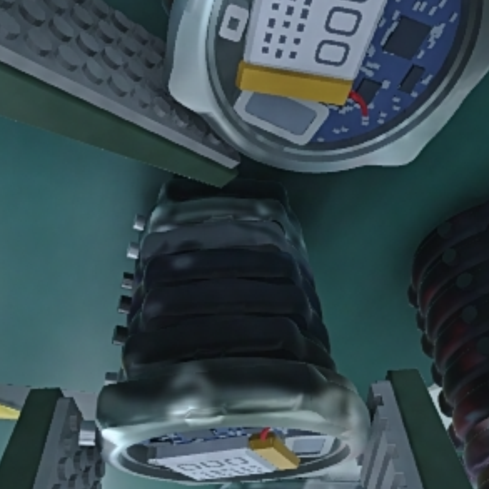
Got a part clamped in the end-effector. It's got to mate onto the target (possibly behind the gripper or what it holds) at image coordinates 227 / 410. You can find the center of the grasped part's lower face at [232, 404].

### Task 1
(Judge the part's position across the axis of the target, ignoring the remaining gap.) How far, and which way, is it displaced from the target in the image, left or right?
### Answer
0.9 mm right
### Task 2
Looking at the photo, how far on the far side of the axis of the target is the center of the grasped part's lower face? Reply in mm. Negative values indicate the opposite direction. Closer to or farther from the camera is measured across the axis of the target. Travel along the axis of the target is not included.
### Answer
-13.7
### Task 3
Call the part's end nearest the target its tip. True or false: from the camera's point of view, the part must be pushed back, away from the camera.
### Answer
True
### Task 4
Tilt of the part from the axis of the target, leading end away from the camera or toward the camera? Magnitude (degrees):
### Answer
Toward, 5°
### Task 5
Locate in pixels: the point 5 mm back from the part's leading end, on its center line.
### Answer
[233, 432]
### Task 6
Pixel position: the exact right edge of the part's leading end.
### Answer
[355, 400]
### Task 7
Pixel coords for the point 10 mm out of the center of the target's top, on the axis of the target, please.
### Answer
[229, 460]
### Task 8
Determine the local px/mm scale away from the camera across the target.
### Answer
1.9
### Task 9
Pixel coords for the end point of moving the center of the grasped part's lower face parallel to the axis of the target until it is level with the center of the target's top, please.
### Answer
[231, 380]
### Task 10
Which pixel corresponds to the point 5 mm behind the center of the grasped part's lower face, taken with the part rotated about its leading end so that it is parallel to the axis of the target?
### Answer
[233, 432]
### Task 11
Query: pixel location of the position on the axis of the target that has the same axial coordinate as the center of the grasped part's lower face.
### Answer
[228, 432]
